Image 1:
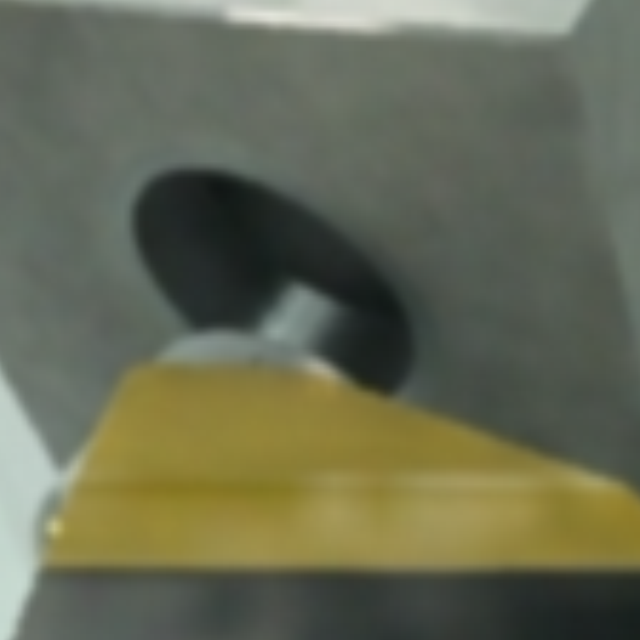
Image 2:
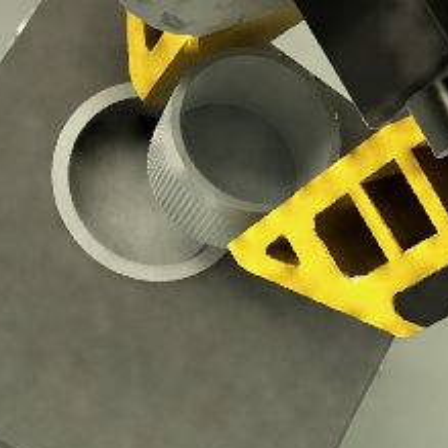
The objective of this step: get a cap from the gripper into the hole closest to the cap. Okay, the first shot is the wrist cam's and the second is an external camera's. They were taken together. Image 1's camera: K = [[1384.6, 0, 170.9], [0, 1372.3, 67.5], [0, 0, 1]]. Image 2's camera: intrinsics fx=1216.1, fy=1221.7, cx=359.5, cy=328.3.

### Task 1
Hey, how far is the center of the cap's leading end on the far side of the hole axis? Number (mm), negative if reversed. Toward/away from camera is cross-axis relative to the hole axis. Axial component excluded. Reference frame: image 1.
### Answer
3.8
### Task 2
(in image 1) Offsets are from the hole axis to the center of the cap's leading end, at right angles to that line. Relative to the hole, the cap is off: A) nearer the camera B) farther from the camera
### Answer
B
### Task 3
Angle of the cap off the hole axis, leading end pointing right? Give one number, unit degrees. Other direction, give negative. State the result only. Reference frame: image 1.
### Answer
0
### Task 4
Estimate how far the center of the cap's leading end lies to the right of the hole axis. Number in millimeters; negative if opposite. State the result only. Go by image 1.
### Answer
9.0
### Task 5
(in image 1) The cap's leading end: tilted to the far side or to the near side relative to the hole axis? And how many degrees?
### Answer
Far side, 8 deg
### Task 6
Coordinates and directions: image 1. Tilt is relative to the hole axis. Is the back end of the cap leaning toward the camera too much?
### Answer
Yes
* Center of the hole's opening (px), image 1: (266, 290)
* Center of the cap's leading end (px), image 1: (286, 442)
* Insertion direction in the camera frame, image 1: [0.54, -0.60, 0.58]
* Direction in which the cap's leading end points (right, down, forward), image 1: [0.50, -0.51, 0.69]
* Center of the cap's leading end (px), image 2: (225, 174)
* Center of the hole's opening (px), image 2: (154, 180)
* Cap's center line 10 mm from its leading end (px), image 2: (241, 152)
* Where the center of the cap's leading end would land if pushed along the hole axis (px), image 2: (209, 185)
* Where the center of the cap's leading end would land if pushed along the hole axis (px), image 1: (336, 365)
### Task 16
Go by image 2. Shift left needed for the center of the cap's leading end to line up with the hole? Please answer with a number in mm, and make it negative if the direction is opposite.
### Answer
9.8
